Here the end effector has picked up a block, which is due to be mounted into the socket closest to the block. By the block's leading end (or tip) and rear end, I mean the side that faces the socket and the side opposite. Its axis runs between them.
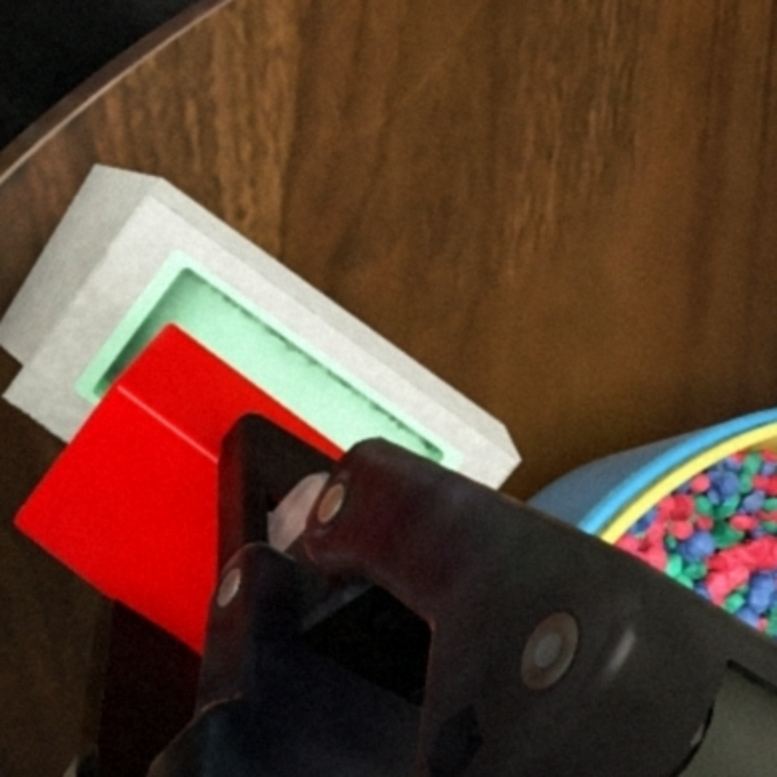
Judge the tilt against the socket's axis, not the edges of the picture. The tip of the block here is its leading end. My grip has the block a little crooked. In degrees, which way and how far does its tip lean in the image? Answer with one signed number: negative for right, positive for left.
-9°
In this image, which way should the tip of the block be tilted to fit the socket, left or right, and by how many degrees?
Left, 9 degrees
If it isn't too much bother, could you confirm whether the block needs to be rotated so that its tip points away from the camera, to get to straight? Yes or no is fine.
Yes
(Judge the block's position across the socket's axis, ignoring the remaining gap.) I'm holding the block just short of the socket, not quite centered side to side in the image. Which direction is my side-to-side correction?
Leftward.
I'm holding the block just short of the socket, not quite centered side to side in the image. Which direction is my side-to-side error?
Rightward.
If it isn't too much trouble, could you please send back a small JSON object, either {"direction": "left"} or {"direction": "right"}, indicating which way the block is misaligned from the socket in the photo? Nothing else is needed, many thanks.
{"direction": "right"}
